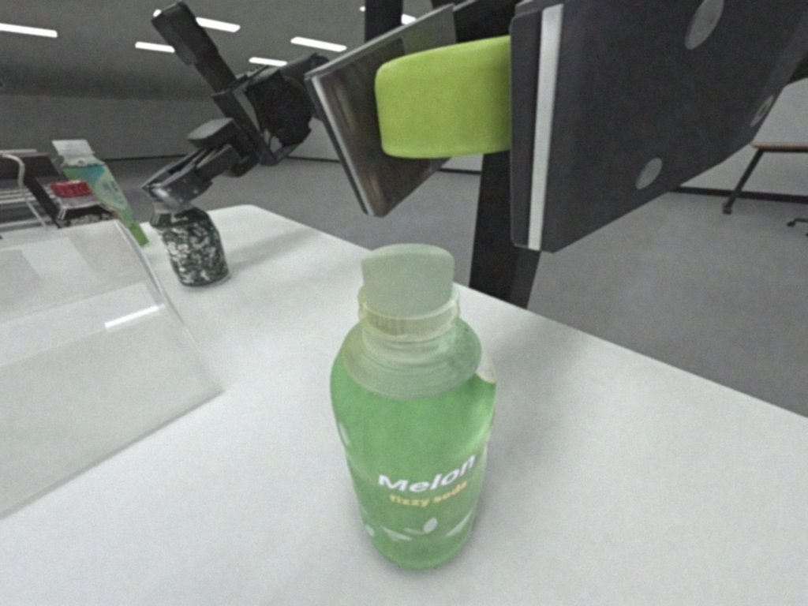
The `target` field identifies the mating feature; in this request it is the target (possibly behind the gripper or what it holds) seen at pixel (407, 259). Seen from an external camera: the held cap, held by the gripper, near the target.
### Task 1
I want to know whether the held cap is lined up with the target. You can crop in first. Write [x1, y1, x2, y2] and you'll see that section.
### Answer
[240, 0, 680, 440]
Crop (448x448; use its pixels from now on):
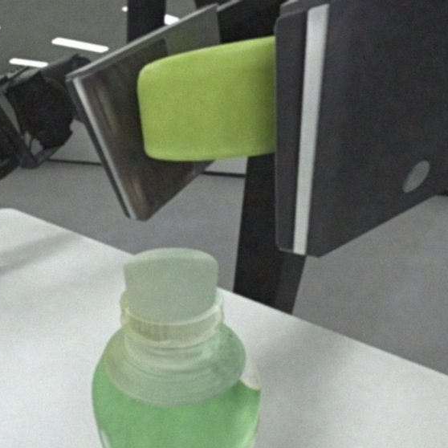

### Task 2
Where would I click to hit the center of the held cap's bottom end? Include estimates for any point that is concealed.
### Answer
(230, 139)

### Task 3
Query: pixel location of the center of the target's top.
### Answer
(170, 264)

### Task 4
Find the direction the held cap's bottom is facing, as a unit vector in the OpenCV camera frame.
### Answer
[0.12, 0.78, 0.62]

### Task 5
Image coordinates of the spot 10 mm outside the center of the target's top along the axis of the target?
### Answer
(169, 227)

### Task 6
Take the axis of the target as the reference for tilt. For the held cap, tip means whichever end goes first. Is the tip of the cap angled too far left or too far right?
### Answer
Too far right

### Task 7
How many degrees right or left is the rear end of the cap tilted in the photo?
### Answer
4.8° left.

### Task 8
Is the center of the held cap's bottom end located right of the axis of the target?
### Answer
Yes

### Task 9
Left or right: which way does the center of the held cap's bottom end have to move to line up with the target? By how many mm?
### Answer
Left, 12.3 mm

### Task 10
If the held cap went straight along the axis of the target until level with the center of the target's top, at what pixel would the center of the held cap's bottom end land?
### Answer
(218, 284)

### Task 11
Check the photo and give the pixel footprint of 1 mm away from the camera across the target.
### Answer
1.5

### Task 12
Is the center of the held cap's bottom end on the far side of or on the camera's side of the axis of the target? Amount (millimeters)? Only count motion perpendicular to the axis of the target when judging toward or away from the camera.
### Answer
Camera's side, 11.6 mm

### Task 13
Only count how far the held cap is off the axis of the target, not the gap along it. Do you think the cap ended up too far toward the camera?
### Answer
Yes

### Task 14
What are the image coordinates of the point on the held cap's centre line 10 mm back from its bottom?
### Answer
(231, 66)

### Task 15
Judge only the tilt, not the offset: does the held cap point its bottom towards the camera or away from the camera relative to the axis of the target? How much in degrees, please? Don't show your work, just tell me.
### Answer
Away, 6.1°

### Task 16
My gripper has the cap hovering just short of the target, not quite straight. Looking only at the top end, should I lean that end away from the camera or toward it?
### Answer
Away from the camera.

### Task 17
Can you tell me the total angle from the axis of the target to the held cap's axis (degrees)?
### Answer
7.7°
